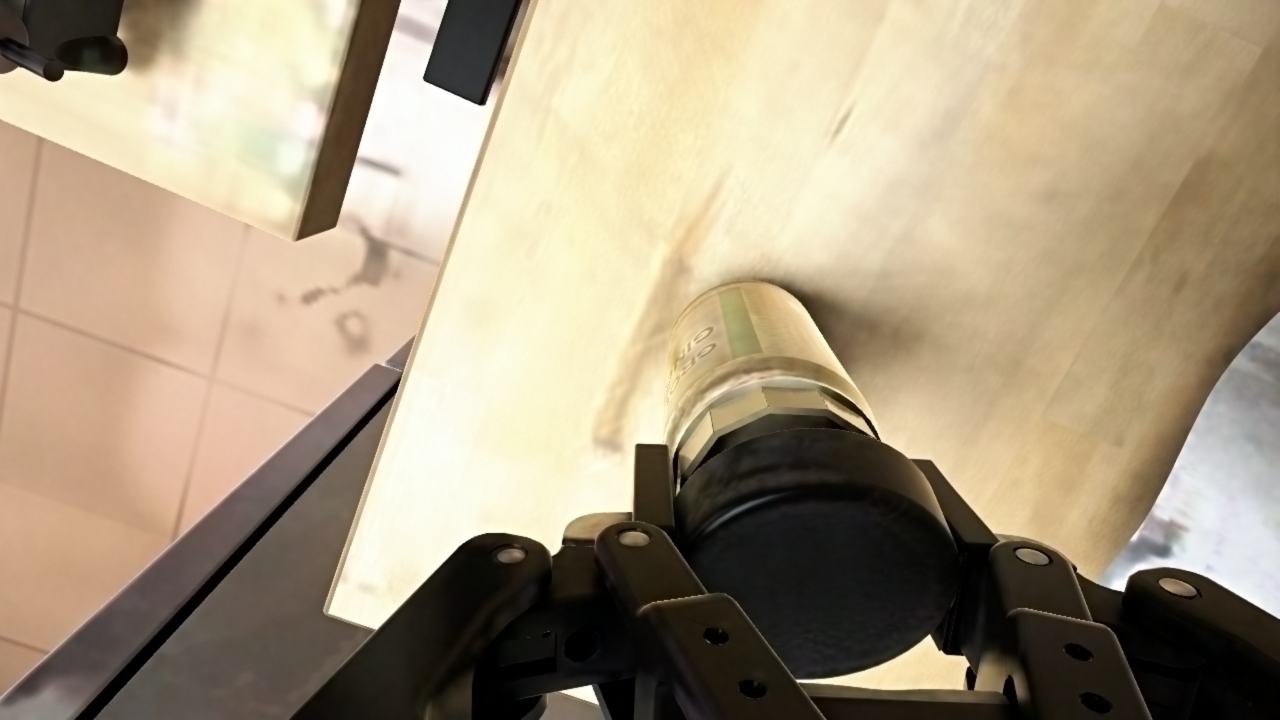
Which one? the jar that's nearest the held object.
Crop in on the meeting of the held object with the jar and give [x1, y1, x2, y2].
[640, 280, 1070, 710]
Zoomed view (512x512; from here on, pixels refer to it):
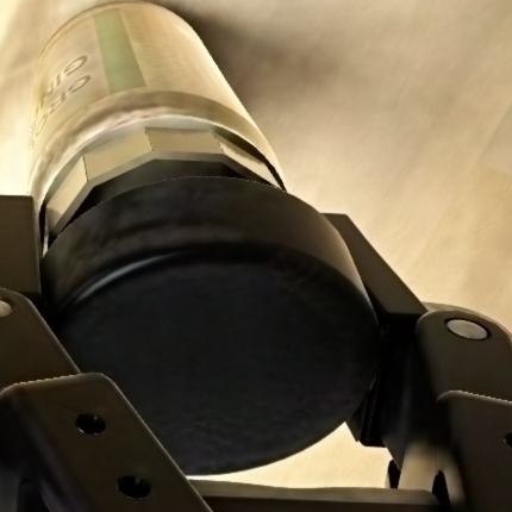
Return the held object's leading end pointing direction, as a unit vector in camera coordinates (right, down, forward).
[0.02, -0.54, 0.84]
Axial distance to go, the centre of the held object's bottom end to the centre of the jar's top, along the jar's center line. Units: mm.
8.0 mm
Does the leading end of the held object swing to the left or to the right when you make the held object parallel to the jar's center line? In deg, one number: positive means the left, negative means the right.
5.0
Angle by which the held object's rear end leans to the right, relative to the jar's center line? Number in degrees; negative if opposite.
-5.0
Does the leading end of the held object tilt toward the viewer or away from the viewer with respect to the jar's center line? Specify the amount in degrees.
14.0° toward
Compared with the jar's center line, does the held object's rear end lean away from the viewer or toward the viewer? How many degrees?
14.0° away
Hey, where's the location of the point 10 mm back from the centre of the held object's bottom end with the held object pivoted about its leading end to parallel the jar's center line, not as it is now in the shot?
[201, 332]
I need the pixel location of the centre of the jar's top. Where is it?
[174, 272]
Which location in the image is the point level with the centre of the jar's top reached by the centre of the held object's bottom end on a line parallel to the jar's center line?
[181, 272]
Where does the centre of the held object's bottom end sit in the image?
[189, 297]
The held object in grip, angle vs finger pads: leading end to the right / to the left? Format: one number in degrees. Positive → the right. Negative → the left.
-0.1
